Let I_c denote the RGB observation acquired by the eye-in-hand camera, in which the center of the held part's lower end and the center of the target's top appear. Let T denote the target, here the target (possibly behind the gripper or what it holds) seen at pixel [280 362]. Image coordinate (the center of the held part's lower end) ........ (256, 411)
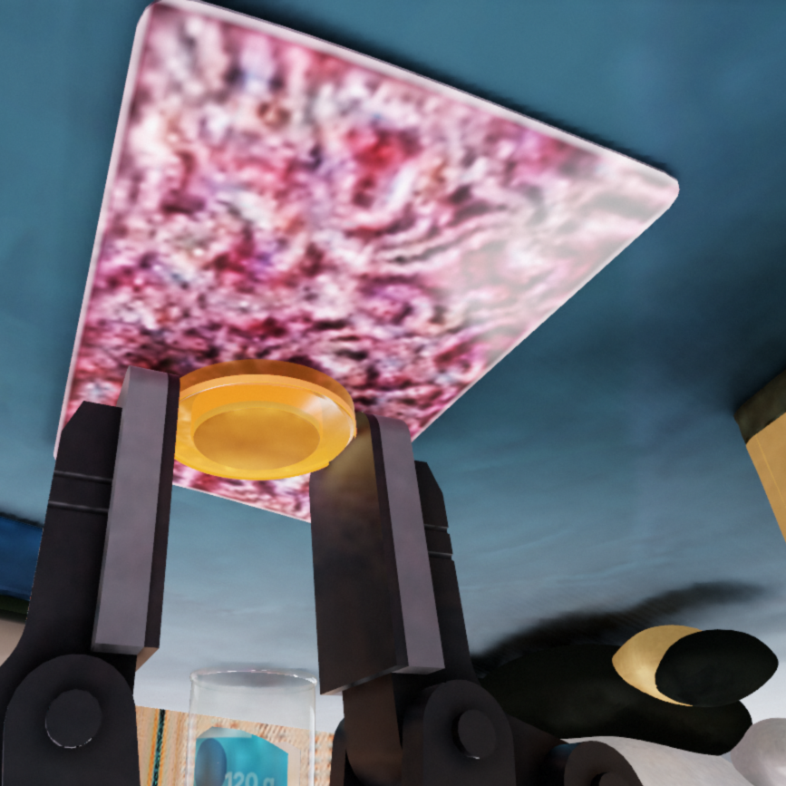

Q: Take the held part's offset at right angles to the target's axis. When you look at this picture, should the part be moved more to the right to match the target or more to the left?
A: right

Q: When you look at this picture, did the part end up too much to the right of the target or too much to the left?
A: left

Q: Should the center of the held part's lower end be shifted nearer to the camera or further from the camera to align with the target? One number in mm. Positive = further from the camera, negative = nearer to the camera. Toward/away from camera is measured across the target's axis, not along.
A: -7.9

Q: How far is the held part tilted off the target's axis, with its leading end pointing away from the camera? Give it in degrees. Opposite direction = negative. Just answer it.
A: -1

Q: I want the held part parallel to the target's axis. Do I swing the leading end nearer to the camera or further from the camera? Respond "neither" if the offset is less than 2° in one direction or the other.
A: neither

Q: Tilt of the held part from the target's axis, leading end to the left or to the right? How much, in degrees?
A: 2° left

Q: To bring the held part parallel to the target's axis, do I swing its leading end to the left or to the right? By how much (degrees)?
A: 2° right
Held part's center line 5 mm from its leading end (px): (256, 440)
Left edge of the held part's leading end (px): (160, 410)
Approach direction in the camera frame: [0.03, -0.86, 0.51]
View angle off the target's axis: 53°
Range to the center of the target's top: 9.5 cm
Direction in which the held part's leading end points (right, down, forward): [0.00, -0.87, 0.49]
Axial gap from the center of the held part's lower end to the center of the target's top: 3.4 mm
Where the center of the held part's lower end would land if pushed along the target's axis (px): (257, 392)
